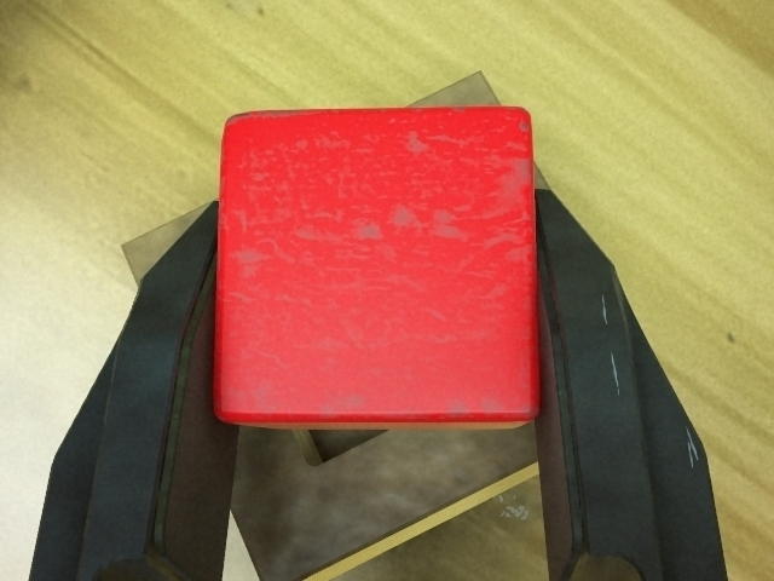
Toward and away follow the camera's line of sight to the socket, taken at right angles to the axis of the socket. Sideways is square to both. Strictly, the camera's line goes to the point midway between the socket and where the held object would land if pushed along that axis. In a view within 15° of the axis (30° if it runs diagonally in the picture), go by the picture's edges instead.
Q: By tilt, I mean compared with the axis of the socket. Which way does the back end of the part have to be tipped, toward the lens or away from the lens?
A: Away from the lens

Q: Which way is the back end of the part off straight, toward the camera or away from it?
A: Toward the camera, by 6°.

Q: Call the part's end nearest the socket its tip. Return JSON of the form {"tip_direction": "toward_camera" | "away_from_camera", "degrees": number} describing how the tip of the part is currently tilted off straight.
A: {"tip_direction": "away_from_camera", "degrees": 6}

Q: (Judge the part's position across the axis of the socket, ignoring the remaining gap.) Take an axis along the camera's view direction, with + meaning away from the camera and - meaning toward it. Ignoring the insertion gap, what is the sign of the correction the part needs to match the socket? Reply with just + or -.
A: +

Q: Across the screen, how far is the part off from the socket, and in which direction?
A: 4 mm to the right

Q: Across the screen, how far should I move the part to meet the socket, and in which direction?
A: 4 mm to the left

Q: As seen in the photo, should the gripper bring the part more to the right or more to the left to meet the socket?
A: It should bring it more to the left.

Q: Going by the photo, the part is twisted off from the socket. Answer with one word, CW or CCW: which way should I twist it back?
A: CCW

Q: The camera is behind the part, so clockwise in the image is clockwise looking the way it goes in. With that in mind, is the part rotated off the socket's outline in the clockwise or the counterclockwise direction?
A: It's rotated off in the clockwise direction.
